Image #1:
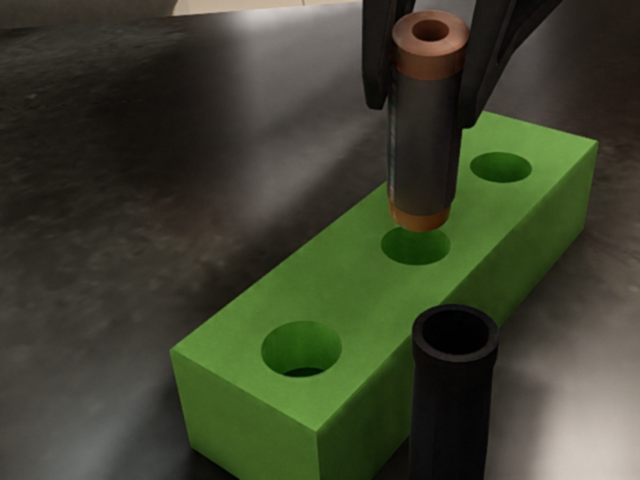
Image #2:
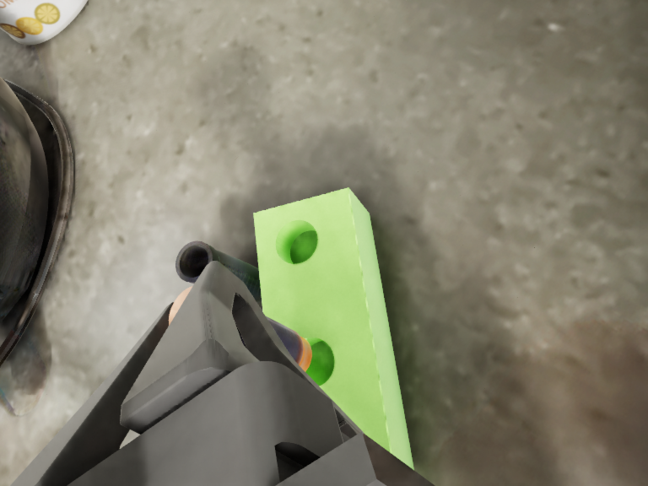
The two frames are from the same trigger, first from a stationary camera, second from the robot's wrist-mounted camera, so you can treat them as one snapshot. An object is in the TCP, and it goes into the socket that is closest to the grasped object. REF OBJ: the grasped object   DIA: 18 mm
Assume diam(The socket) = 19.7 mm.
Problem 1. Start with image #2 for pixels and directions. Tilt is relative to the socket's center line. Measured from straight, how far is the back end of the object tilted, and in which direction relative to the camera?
12°, away from the camera
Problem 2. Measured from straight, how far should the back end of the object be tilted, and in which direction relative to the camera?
12°, toward the camera
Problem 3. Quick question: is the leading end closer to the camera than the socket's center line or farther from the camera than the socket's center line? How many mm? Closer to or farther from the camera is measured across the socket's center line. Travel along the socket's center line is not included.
Farther, 2 mm
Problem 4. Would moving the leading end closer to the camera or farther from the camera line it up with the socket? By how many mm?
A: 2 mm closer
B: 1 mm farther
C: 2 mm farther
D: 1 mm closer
A
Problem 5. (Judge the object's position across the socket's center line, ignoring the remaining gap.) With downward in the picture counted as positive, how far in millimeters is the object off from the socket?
-1 mm
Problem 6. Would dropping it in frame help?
Yes
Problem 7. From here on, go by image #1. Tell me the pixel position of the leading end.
(419, 210)
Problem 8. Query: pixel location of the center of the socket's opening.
(415, 244)
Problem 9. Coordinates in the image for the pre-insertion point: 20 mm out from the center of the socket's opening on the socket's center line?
(417, 183)
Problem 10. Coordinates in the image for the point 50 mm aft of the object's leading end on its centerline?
(428, 59)
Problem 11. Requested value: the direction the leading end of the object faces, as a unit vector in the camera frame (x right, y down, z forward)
[0.06, 0.64, 0.77]
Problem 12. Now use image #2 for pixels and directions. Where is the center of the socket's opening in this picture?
(311, 362)
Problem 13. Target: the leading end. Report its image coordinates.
(293, 357)
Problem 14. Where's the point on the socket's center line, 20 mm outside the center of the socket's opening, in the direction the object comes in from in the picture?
(291, 359)
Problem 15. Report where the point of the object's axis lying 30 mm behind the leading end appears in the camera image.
(246, 336)
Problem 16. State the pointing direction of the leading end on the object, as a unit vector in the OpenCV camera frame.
[0.49, 0.41, 0.77]
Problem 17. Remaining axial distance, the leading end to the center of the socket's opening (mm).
13 mm
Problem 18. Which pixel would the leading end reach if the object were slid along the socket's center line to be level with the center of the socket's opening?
(306, 359)
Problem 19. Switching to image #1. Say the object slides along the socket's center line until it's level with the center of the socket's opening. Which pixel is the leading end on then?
(418, 249)
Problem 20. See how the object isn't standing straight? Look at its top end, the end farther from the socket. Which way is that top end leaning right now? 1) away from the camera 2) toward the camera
2
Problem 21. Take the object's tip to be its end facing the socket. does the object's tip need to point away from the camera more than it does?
no
